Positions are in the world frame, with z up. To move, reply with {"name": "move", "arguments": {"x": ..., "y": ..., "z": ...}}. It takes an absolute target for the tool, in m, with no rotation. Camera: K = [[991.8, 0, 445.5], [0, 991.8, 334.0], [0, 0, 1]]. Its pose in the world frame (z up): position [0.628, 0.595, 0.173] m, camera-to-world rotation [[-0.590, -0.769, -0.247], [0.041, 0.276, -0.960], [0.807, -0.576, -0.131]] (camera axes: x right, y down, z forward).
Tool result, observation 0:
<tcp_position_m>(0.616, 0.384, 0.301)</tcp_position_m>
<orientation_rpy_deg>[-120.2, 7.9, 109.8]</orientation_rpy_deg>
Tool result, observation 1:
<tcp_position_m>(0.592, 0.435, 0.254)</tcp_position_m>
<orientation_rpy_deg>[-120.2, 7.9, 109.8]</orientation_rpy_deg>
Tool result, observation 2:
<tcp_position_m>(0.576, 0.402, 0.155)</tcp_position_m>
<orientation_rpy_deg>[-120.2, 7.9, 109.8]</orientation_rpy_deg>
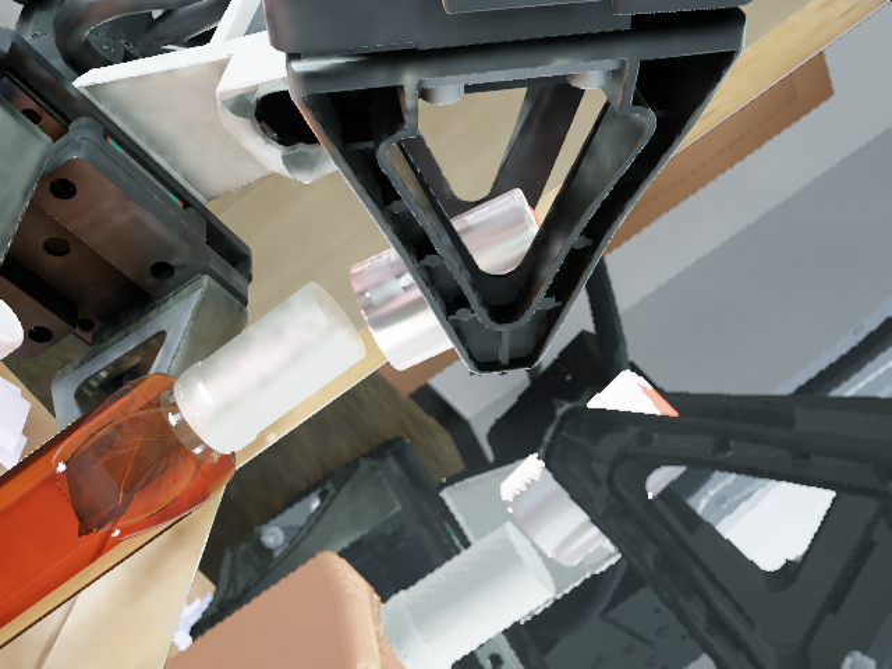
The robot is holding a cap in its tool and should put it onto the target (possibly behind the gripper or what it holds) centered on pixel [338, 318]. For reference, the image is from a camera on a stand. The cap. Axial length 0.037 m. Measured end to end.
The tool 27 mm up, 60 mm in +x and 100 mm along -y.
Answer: {"name": "move", "arguments": {"x": 0.636, "y": 0.302, "z": 0.182}}
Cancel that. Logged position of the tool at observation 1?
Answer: (0.592, 0.435, 0.254)
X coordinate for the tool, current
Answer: 0.576 m
